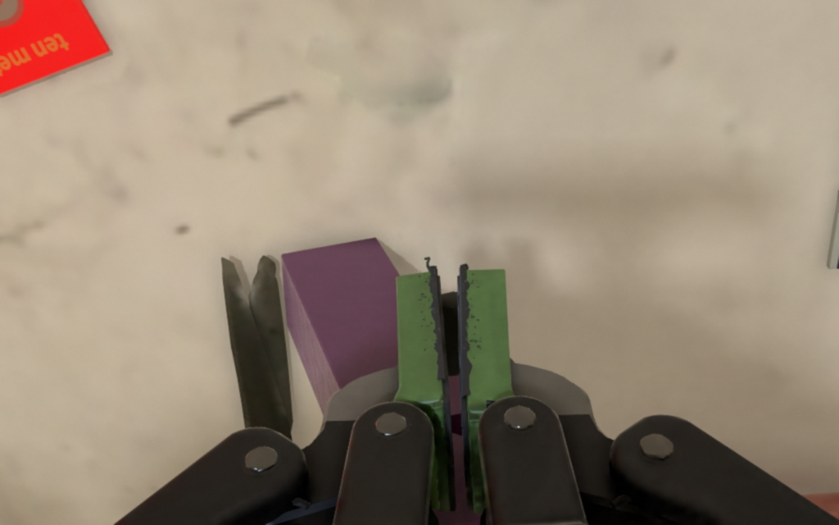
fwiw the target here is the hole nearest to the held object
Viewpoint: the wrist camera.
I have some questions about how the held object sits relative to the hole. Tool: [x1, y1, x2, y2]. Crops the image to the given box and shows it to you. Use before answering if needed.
[370, 280, 580, 490]
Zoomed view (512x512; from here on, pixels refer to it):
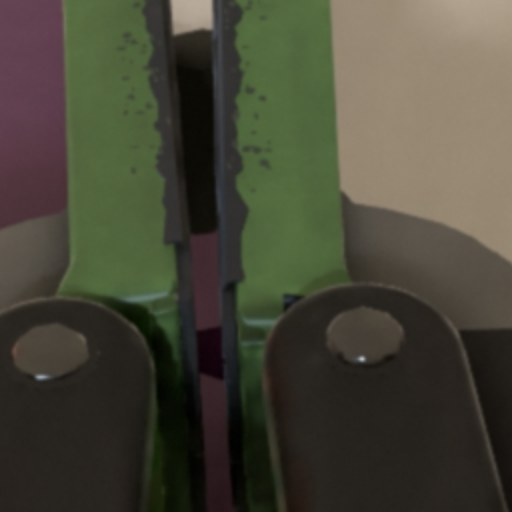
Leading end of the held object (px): (196, 223)
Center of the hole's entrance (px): (222, 352)
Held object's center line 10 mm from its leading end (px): (200, 118)
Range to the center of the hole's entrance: 18.1 cm
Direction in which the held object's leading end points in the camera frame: [-0.02, 0.90, 0.44]
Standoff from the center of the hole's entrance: 15.7 mm
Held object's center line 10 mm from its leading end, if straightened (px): (200, 127)
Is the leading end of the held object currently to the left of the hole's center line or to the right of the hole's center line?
Left
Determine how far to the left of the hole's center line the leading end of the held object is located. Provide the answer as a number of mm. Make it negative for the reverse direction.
2.8
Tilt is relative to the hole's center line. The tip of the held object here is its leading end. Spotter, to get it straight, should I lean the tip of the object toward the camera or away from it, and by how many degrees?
Away from the camera, 7°
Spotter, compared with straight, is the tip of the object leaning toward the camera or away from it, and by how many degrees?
Toward the camera, 7°
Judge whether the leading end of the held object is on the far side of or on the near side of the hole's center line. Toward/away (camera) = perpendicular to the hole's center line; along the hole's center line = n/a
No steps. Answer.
Near side
